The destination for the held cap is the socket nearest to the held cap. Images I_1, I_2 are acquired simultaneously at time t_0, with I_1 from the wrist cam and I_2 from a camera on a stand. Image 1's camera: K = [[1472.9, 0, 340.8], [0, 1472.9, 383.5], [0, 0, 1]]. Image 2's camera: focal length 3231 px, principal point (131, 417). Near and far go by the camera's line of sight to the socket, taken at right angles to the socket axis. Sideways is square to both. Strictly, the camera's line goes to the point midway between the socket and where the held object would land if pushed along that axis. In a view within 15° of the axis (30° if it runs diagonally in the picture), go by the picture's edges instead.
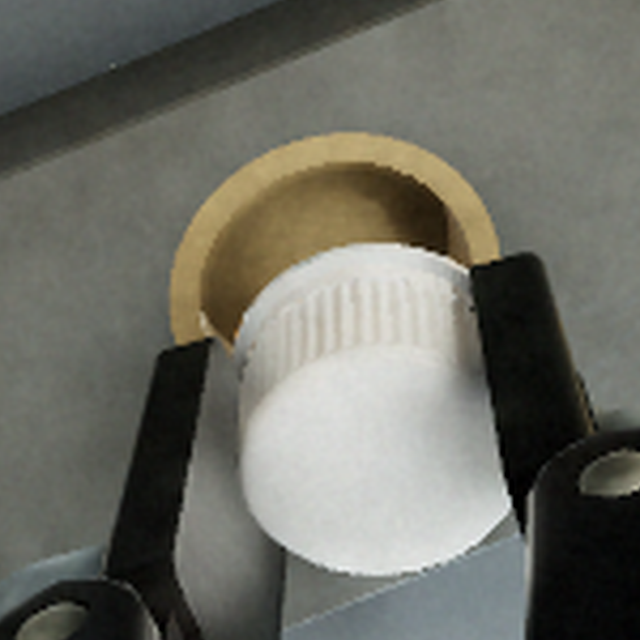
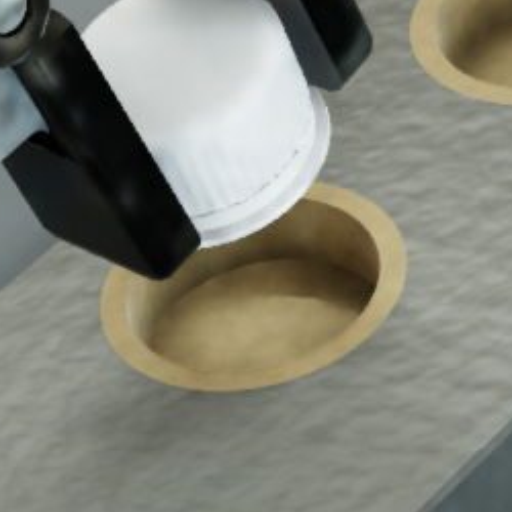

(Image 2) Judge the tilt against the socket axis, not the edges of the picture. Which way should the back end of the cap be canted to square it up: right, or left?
It should be canted right.

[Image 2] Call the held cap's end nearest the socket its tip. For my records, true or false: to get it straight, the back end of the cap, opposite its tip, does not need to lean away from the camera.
False

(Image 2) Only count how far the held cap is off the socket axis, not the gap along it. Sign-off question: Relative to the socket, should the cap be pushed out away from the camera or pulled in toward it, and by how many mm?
In toward the camera, 1.4 mm
